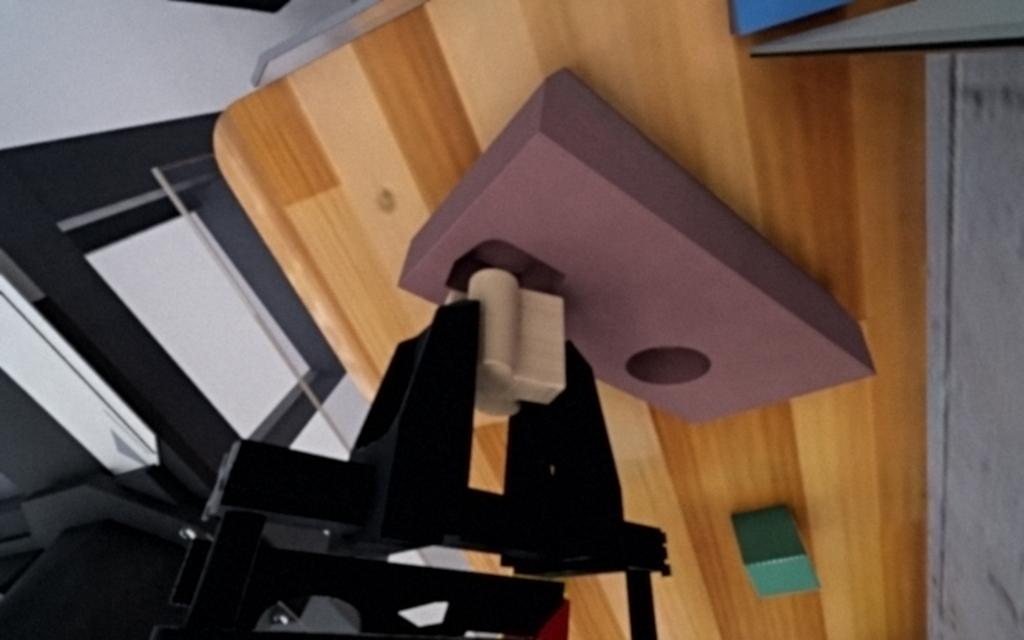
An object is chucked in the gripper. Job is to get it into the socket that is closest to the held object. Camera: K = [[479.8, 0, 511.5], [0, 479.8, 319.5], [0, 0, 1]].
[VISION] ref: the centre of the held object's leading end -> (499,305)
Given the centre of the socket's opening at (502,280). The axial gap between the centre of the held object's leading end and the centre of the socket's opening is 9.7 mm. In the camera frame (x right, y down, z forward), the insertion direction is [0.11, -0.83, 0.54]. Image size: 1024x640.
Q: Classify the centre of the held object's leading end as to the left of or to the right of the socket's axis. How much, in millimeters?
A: 0 mm

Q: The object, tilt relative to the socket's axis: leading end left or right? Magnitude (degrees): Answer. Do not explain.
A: 4.3° left

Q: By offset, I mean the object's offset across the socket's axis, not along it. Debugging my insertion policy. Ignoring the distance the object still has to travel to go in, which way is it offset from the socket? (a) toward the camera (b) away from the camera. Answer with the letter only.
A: a

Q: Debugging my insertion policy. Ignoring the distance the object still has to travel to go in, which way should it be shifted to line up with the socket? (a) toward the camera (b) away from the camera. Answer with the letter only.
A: b
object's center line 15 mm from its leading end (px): (496,353)
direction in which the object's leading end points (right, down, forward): [0.04, -0.84, 0.54]
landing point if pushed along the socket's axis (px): (504,277)
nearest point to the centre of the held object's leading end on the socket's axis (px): (498,308)
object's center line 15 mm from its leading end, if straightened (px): (492,353)
